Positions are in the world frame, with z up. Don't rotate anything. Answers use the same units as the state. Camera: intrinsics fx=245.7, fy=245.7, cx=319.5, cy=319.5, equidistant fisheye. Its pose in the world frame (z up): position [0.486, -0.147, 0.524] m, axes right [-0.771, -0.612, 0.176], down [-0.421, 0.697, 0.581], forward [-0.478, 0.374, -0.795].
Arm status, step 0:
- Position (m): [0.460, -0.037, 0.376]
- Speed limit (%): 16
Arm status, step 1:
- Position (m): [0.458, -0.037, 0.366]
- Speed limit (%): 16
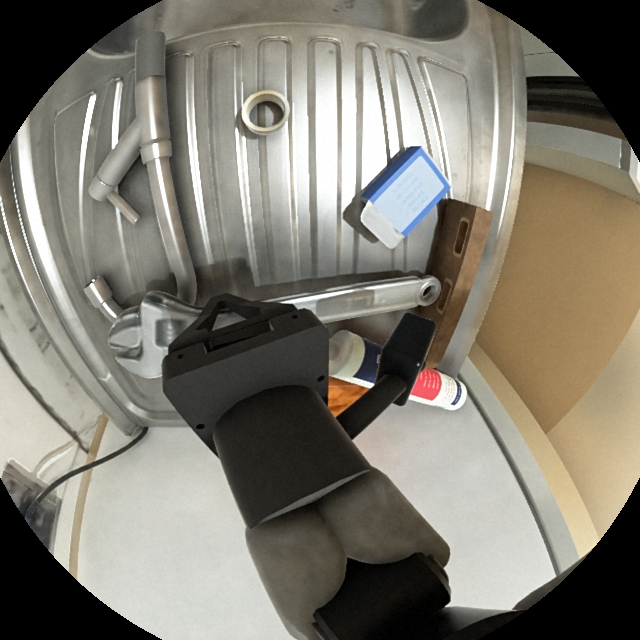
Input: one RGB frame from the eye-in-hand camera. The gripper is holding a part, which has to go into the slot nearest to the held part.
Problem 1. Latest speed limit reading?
16%

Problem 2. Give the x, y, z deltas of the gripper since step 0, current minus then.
[-0.002, 0.000, -0.010]
